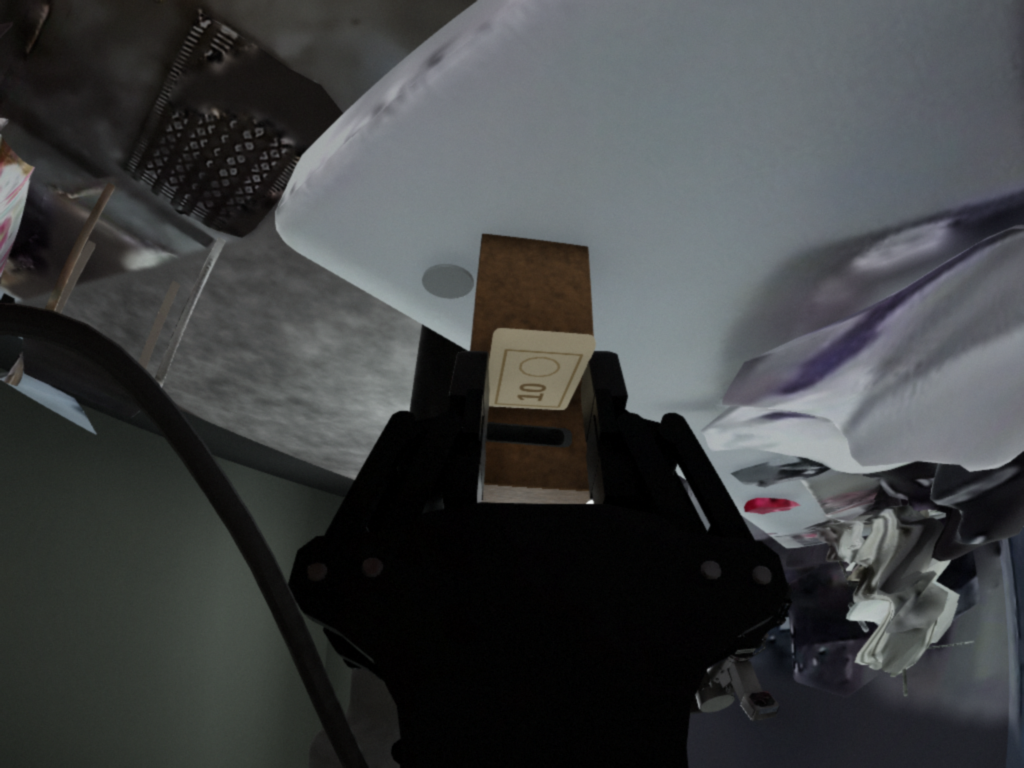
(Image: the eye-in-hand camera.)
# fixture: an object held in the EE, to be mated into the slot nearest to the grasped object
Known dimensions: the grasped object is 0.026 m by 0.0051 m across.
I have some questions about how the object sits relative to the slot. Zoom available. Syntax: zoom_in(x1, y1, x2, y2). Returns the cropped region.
zoom_in(440, 290, 620, 470)
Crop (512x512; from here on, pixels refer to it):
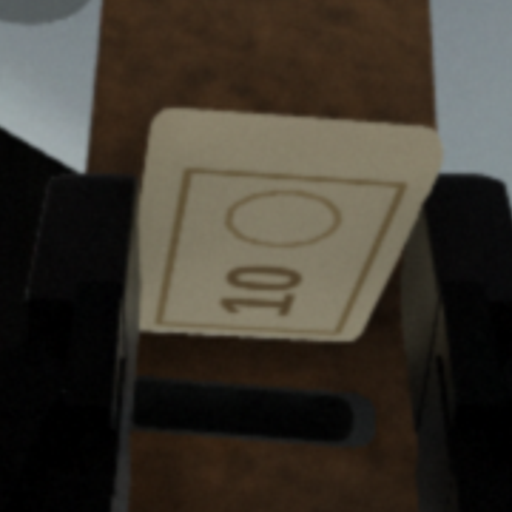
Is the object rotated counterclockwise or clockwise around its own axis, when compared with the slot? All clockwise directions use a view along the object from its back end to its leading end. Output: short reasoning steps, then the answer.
Across its leading end, its midline runs from (125, 315) to (358, 327)
Matched to the slot, that would run from (126, 311) to (358, 330)
So it's rolled about 2° counterclockwise
=> Counterclockwise
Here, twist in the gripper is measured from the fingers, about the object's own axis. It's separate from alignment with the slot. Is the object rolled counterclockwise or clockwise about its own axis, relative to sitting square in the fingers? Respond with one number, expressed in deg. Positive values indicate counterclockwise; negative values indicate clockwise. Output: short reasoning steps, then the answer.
Across its leading end, its midline runs from (125, 315) to (358, 327)
Square in the fingers, that would run from (125, 314) to (358, 328)
So it's rolled about 1° counterclockwise
=> 1
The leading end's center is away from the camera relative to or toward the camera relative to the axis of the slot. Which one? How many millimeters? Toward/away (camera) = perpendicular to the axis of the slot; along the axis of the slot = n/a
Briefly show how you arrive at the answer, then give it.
Leading end at (243, 321), slot at (239, 411)
Gap along the axis ≈ 11.4 mm
Pushed straight in, it lands at (228, 362)
Its miss has a component of 41.9 px away from the camera
Scale that way ≈ 7.96 px/mm
Offset = 41.9 / 7.96 = 5.3 mm
=> Away, 5.3 mm
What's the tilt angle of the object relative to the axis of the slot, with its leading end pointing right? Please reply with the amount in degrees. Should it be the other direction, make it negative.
1
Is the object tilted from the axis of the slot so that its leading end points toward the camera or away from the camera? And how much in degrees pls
Toward, 1°
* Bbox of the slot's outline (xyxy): [123, 380, 353, 441]
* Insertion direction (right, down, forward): [-0.13, 0.45, 0.89]
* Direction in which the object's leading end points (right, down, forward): [-0.11, 0.46, 0.88]
